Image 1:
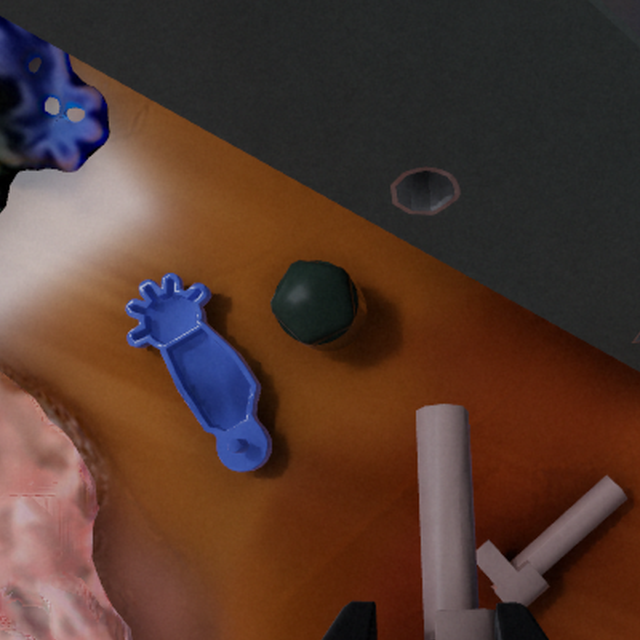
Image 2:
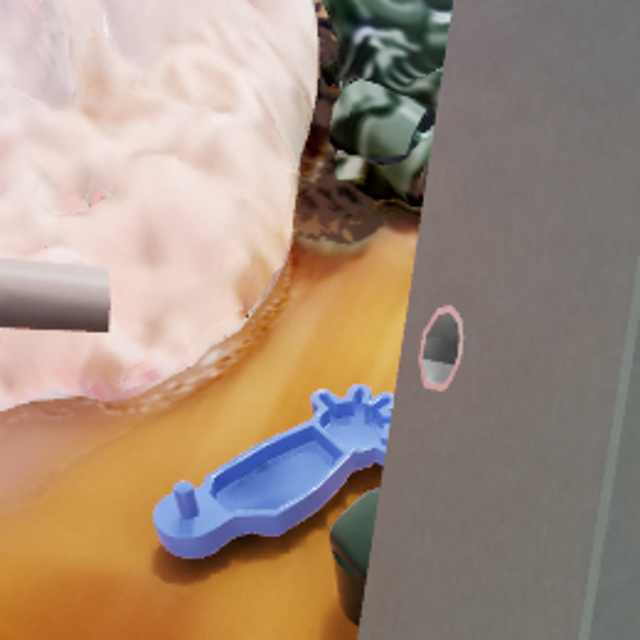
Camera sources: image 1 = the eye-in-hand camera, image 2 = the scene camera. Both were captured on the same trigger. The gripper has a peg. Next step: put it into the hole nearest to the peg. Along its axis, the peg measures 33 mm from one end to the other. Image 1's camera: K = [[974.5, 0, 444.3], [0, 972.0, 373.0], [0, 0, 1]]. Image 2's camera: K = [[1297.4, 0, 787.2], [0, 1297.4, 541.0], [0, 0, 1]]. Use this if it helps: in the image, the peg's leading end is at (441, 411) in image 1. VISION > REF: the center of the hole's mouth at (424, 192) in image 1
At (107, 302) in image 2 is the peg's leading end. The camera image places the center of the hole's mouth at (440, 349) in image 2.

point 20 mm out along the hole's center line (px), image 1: (433, 313)
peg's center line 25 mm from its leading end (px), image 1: (450, 626)
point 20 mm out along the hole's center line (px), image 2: (254, 309)
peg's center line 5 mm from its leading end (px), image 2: (44, 297)
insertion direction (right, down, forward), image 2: [0.72, 0.09, 0.68]
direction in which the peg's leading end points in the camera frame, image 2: [0.84, -0.02, 0.54]
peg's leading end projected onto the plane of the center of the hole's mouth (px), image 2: (430, 366)
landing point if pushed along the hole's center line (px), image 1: (426, 205)
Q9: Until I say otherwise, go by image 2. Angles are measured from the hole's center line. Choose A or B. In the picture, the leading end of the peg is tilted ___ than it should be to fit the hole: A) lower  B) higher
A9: B
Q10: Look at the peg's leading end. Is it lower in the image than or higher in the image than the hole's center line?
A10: lower
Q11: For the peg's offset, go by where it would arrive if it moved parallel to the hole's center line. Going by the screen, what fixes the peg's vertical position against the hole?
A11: Bring it higher
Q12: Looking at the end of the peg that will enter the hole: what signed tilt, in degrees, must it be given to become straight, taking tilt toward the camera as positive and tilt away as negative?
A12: -9°
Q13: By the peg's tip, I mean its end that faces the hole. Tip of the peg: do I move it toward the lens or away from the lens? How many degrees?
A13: Away from the lens, 9°
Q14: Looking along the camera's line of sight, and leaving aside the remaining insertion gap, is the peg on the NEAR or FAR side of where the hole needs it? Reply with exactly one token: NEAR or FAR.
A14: FAR
